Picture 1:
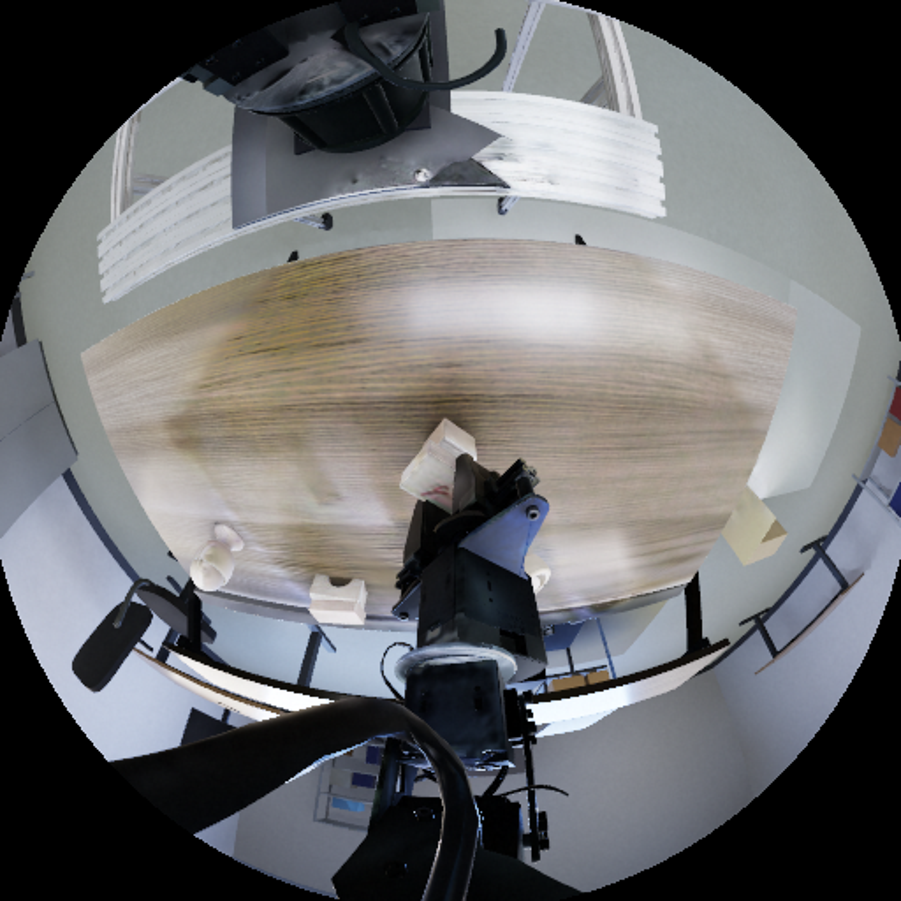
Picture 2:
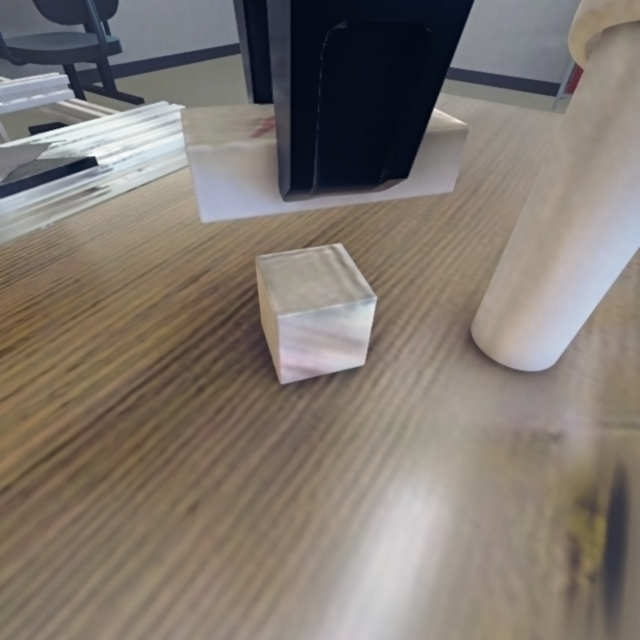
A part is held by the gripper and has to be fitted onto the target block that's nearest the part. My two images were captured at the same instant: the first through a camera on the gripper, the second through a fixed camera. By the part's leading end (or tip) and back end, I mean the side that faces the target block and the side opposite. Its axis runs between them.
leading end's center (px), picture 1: (455, 481)
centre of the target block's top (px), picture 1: (448, 462)
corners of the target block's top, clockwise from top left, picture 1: (444, 436), (478, 458), (452, 485), (419, 465)
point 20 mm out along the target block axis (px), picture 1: (448, 479)
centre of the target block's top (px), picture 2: (312, 274)
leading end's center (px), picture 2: (318, 182)
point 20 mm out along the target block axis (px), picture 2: (313, 210)
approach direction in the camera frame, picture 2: [-0.03, 0.72, 0.70]
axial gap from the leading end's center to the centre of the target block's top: 25.1 mm
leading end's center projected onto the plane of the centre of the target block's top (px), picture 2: (316, 264)
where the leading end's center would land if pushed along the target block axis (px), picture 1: (455, 459)
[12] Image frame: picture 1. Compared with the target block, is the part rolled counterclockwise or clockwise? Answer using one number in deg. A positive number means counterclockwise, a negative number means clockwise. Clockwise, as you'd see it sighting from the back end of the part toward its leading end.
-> -1
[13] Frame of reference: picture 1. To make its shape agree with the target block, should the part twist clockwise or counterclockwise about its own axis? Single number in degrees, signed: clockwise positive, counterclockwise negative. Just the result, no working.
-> -1
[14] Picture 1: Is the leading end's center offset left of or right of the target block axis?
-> right
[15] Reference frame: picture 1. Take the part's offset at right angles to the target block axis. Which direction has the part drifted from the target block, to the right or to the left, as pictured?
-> It has drifted to the right.
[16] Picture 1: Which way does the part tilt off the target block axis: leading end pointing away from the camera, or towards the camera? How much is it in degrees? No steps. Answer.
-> away, 1°
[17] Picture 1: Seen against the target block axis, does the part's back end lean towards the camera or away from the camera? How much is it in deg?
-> towards, 1°
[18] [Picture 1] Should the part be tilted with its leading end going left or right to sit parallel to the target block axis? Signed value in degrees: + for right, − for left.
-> 1
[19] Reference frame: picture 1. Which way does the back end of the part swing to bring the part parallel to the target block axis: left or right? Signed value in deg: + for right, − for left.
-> -1
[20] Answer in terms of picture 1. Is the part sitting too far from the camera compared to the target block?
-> No
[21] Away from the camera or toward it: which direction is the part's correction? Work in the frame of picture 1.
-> Away from the camera.
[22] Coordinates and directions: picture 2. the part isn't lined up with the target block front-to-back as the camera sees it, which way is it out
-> back, away from the camera
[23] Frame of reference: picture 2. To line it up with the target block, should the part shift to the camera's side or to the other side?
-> the camera's side
